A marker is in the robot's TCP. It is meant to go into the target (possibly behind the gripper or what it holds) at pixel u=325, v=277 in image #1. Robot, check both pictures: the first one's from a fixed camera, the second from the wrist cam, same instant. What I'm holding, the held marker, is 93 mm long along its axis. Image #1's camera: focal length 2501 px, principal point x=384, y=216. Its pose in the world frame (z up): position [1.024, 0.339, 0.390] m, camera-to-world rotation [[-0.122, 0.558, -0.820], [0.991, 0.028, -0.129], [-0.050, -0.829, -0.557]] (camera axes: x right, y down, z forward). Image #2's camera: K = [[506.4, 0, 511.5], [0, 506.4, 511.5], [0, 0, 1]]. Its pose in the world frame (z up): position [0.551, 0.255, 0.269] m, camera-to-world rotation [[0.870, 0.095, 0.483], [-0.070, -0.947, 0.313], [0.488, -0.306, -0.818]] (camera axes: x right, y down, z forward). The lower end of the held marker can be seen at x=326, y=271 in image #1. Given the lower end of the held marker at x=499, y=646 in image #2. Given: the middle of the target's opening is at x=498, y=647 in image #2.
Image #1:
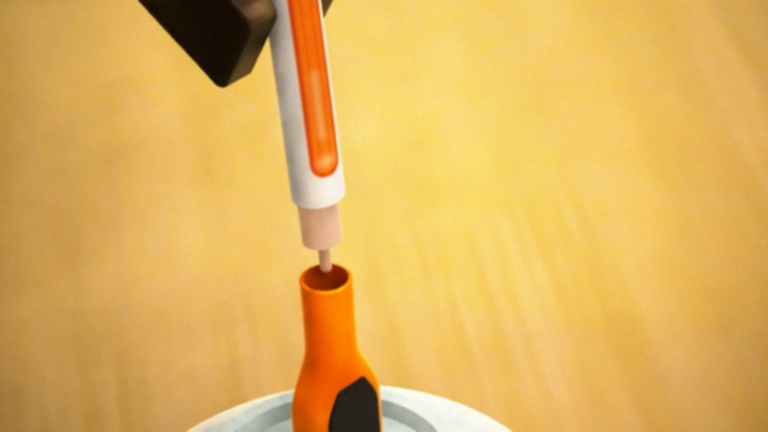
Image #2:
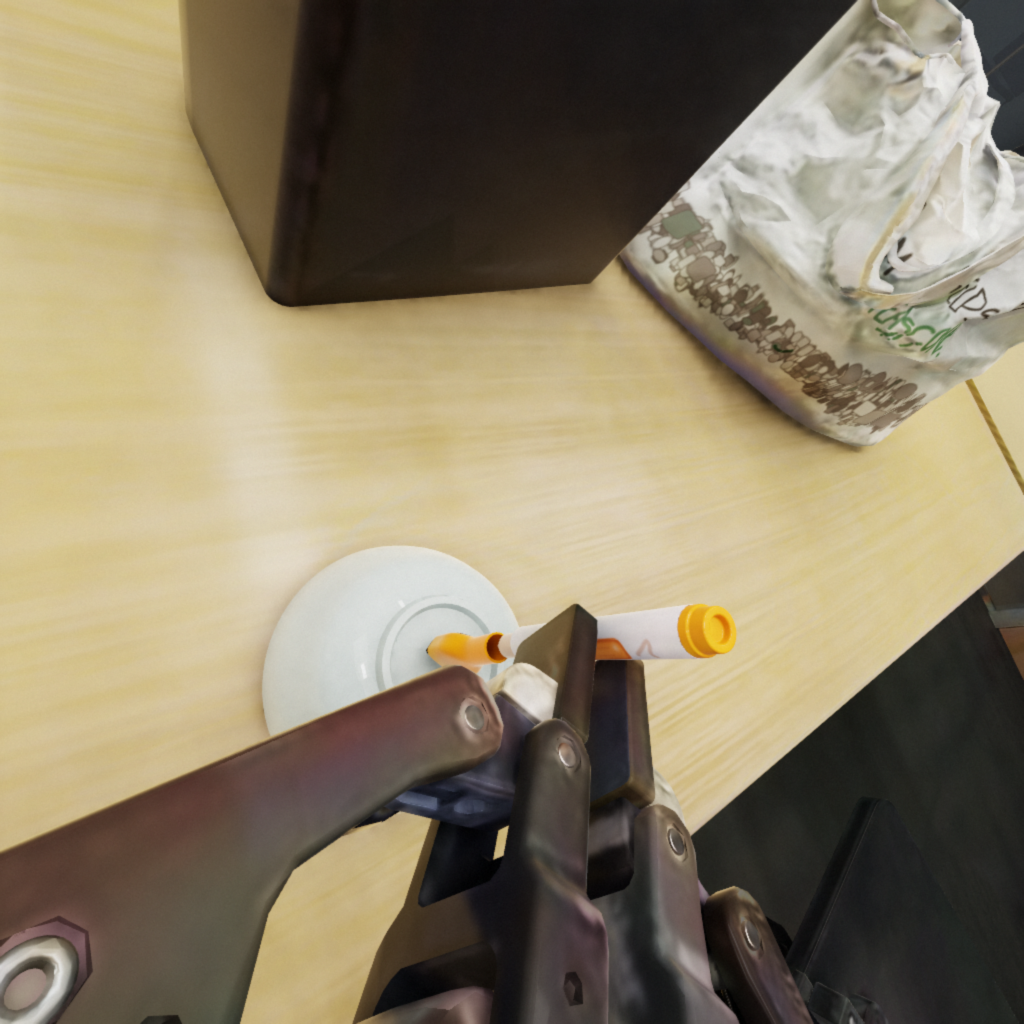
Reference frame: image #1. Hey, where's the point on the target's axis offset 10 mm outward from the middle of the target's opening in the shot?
x=322, y=235
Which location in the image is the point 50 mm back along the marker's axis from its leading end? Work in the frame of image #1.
x=294, y=42
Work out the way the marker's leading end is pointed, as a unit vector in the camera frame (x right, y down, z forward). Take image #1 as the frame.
[0.11, 0.85, 0.52]
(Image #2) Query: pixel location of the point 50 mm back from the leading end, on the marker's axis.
x=584, y=641
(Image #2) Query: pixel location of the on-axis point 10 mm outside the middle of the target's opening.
x=512, y=644
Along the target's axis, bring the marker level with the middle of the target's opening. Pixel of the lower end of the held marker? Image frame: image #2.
x=497, y=646
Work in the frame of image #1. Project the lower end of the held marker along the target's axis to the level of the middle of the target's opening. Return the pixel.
x=327, y=277
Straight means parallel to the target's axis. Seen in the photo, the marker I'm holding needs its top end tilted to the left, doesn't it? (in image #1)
No
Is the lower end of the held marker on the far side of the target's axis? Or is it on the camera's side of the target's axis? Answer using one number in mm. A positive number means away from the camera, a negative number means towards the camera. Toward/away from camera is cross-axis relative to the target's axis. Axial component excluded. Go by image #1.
0
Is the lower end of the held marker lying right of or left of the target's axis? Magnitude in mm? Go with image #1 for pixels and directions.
0 mm
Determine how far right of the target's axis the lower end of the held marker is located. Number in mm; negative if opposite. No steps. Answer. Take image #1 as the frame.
0
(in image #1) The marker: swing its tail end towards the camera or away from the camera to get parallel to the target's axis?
Towards
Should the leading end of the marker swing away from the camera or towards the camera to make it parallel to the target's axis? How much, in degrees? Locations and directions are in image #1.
Away, 3°
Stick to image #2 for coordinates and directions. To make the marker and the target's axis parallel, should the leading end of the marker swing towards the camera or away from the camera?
Towards
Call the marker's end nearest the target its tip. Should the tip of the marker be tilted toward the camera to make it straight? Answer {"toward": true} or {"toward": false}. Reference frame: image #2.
{"toward": true}
